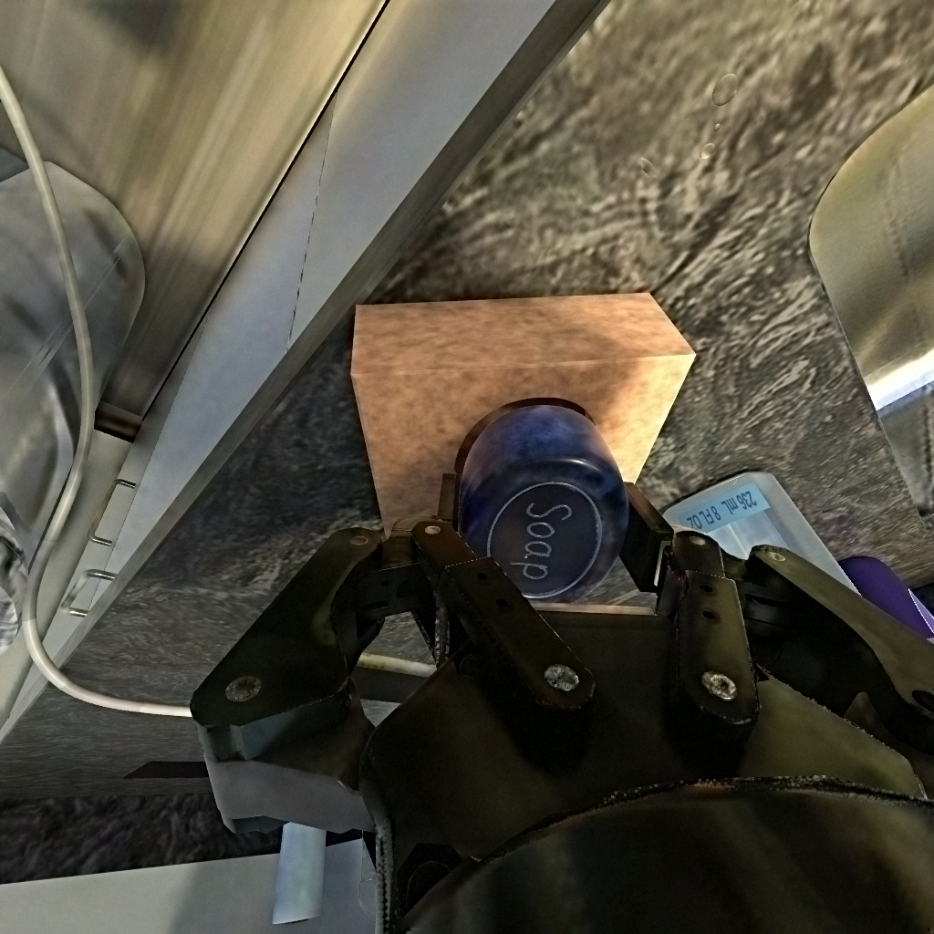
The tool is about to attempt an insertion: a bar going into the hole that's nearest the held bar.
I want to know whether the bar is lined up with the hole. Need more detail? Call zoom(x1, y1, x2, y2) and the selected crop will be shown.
zoom(420, 320, 710, 610)
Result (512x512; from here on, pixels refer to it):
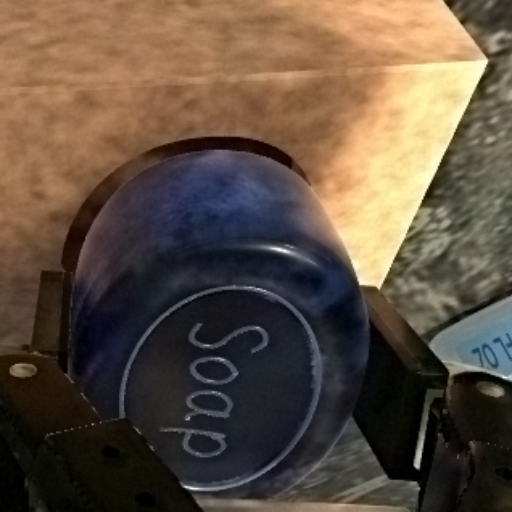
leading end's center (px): (200, 298)
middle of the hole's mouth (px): (185, 266)
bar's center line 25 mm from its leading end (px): (215, 383)
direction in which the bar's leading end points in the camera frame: [0.00, -0.60, 0.80]
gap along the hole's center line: 13.5 mm
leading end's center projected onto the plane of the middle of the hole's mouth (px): (187, 250)
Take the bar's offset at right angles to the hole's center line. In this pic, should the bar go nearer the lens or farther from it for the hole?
Farther
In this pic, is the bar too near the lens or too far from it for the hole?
Too near
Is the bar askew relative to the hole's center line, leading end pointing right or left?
right
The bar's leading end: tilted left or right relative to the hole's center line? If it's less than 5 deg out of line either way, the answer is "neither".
neither
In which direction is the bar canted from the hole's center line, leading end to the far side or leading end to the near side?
far side
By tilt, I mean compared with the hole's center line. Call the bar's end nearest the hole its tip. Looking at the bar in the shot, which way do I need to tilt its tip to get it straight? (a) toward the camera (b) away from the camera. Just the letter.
a
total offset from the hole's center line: 5.4 mm
